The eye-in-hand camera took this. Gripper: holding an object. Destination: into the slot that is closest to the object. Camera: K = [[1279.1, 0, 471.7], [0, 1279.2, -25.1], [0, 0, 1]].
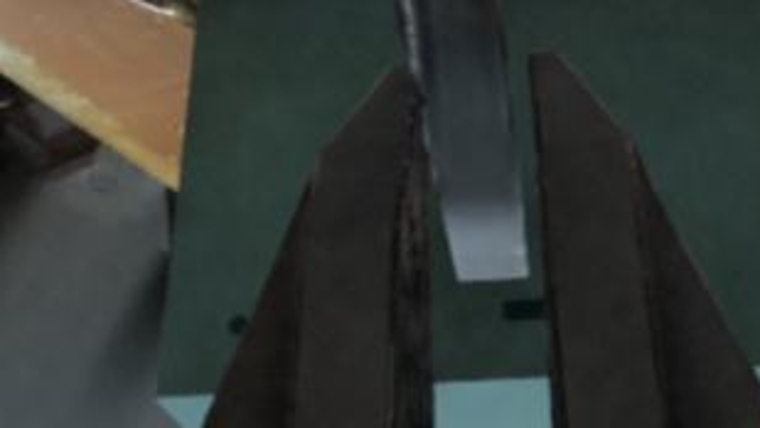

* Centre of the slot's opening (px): [538, 309]
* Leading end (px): [493, 273]
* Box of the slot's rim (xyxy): [501, 297, 576, 321]
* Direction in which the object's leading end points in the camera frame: [0.07, 0.54, 0.84]
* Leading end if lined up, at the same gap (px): [536, 282]
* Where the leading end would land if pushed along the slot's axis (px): [497, 300]
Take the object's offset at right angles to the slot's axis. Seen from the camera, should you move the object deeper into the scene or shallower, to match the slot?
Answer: Shallower
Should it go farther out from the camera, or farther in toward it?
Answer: Farther in toward the camera, 2.0 mm.
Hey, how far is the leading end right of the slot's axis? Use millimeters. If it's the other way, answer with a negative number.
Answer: -5.6
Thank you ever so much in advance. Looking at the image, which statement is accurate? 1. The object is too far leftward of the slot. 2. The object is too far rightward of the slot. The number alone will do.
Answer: 1
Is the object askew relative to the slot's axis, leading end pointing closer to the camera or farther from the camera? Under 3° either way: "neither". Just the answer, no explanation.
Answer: neither
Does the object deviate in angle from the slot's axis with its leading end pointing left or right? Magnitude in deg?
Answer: 0°
